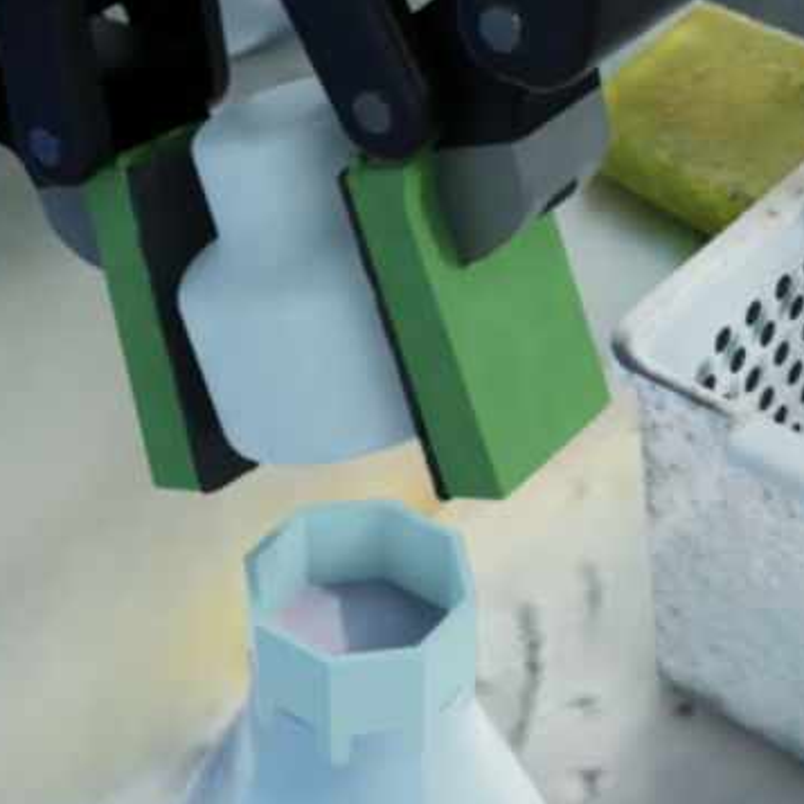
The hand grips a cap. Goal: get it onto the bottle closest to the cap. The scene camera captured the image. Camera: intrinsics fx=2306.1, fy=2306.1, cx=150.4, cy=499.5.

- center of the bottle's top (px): [360, 577]
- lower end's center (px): [372, 395]
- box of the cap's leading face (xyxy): [231, 322, 518, 473]
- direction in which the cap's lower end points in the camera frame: [0.35, 0.85, 0.40]
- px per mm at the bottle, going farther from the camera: 5.9
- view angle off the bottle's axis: 44°
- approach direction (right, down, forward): [0.06, 0.72, 0.69]
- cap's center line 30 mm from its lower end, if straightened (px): [373, 182]
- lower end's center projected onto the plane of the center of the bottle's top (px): [372, 558]
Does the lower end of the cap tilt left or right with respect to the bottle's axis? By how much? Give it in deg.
right, 18°
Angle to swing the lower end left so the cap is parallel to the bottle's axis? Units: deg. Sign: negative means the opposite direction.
18
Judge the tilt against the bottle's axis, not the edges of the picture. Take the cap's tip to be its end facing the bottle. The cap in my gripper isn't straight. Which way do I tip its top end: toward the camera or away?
Toward the camera.
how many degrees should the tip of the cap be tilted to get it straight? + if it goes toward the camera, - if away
-17°
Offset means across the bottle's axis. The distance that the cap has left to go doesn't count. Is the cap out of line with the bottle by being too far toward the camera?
No
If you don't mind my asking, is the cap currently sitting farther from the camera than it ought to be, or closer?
farther
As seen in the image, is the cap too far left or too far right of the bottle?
Too far right
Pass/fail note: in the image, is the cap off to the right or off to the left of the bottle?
Off to the right
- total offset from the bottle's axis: 3.5 mm
